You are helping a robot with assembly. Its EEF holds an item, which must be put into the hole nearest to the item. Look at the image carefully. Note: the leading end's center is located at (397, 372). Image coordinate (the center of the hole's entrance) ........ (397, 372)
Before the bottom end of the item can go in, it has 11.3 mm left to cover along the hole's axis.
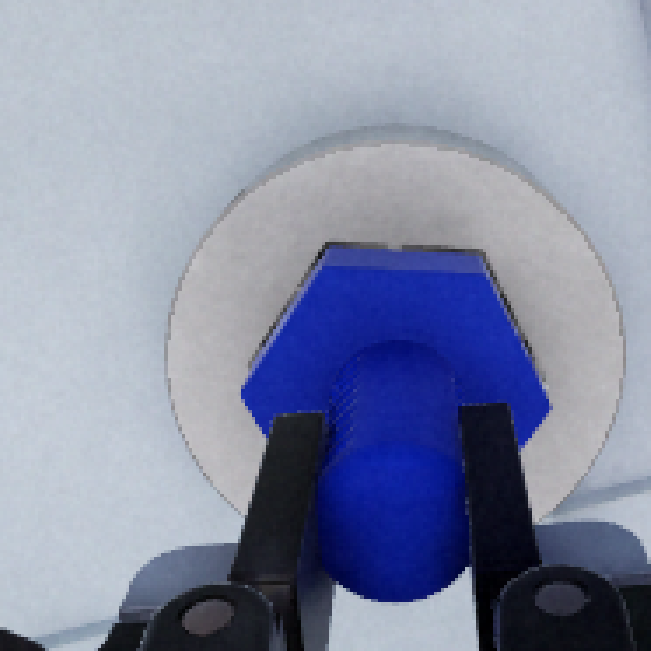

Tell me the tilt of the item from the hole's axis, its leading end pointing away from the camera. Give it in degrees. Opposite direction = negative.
1
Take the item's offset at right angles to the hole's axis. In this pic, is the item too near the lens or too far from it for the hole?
Too near
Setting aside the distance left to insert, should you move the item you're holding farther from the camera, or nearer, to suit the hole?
Farther
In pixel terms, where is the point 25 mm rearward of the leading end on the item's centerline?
(398, 430)
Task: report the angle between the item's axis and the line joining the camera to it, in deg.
21°
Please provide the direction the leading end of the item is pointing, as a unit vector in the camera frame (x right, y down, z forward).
[-0.04, -0.30, 0.95]
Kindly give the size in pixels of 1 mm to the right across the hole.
5.2
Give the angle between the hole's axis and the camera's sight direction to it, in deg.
22°
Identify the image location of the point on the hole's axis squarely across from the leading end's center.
(397, 395)
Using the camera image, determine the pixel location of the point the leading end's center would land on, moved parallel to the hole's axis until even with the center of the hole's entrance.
(397, 350)
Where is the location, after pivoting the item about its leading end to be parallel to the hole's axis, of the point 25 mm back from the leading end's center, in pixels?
(397, 432)
